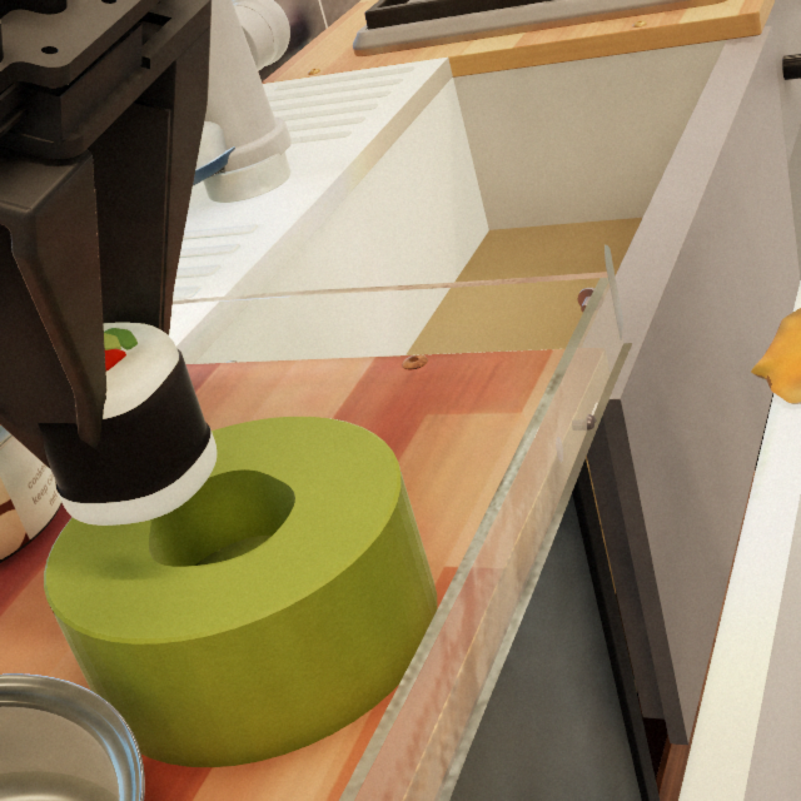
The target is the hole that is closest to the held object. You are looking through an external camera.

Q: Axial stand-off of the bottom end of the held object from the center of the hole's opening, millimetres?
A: 20.0 mm

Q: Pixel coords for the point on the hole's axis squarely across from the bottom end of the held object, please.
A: (192, 441)

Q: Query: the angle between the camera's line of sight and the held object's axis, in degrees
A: 57 deg

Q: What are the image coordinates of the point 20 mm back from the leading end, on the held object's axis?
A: (113, 399)

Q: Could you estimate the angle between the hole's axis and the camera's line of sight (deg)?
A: 59 deg

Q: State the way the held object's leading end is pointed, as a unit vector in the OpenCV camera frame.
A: [0.20, 0.81, 0.55]

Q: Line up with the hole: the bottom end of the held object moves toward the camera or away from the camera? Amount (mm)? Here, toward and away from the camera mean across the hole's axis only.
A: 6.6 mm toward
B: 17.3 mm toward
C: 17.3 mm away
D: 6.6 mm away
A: D

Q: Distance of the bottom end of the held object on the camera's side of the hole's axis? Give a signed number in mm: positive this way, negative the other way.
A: 6.6

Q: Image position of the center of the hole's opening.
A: (221, 515)

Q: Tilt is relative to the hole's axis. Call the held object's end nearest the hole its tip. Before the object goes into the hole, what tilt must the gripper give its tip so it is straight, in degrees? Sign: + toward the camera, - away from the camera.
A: +5°

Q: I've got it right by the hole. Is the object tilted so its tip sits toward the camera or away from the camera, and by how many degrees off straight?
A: Tip away from the camera, 5°

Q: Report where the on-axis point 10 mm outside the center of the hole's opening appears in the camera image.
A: (206, 479)

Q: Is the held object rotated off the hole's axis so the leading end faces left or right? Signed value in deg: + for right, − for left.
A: -1

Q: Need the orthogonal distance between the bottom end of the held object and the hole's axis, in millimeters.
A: 14.0 mm
